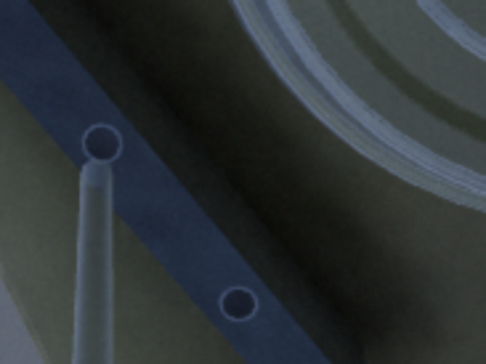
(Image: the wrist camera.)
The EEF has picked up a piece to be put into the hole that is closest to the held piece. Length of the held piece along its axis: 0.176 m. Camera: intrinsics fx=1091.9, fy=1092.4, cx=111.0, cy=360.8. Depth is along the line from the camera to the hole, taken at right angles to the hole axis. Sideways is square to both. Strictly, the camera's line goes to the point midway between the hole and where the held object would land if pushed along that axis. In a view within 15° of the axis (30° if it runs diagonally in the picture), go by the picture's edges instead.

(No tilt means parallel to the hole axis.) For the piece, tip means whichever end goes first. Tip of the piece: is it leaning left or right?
Left.

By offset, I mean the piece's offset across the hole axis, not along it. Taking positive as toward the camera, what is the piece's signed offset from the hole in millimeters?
-4.5 mm

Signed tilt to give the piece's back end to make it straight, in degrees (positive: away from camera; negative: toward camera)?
-5.9°

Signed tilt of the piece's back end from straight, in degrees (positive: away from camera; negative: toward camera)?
+5.9°

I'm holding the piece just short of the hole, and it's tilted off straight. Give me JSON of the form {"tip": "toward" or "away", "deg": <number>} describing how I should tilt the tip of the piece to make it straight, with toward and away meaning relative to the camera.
{"tip": "away", "deg": 5.9}
